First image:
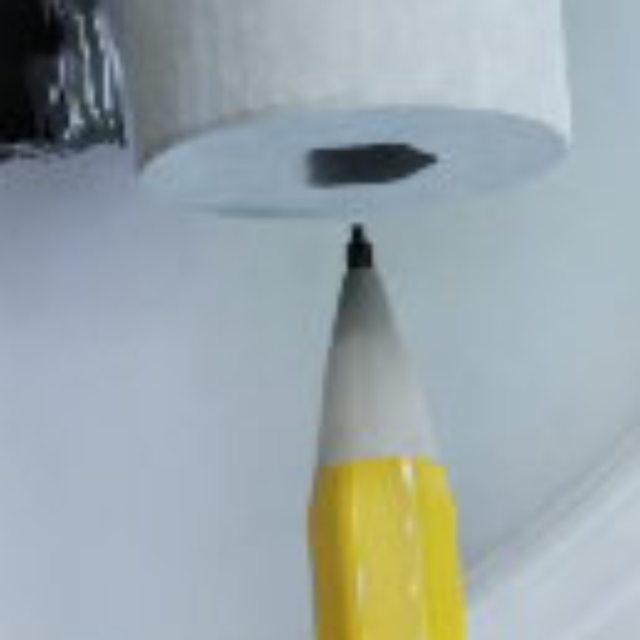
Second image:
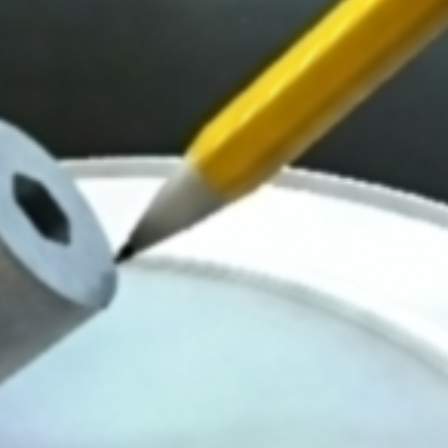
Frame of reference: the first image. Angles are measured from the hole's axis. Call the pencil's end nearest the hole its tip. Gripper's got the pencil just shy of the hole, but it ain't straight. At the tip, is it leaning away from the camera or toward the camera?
Away

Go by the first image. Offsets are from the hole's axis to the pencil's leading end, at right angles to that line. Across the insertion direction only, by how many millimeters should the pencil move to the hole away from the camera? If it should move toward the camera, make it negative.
-9.5 mm

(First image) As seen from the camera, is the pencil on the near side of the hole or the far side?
far

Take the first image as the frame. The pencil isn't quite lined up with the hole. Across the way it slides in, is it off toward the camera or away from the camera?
away
